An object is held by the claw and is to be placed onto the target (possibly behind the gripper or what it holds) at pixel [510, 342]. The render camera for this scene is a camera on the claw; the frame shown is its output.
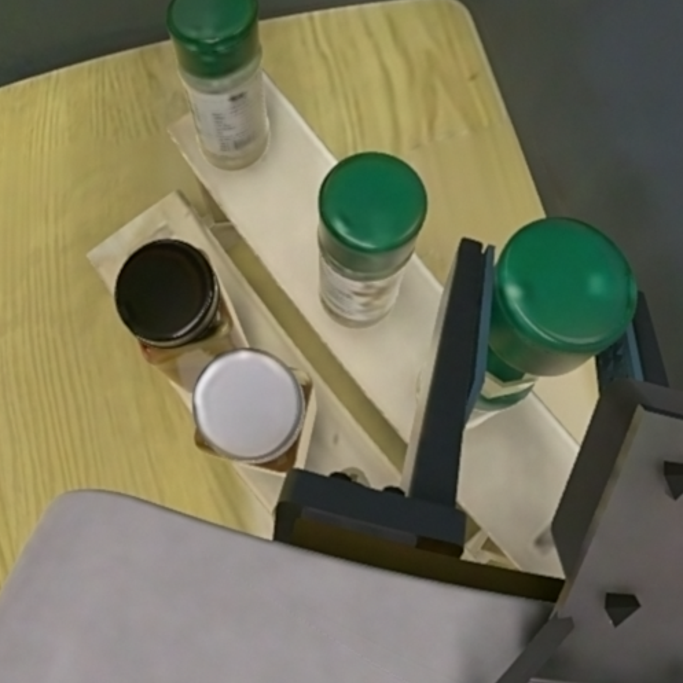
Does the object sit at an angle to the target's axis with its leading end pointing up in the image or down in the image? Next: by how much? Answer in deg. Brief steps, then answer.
Leading end at [540, 314]
20 mm back along its center line: [567, 284]
If it were straight, that would be at [566, 291]
The difference has a component of 7.4 px up in the image
At about 3.99 px/mm, that's 7.4 / 3.99 = 1.9 mm
Its back end leans asin(1.9 / 20) = 5° that way, so its leading end points down in the image
Final answer: 5° down

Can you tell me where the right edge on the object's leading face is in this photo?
[600, 320]

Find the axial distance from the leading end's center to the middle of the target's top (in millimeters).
31.0

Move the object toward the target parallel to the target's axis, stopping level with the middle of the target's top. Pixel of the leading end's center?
[510, 342]
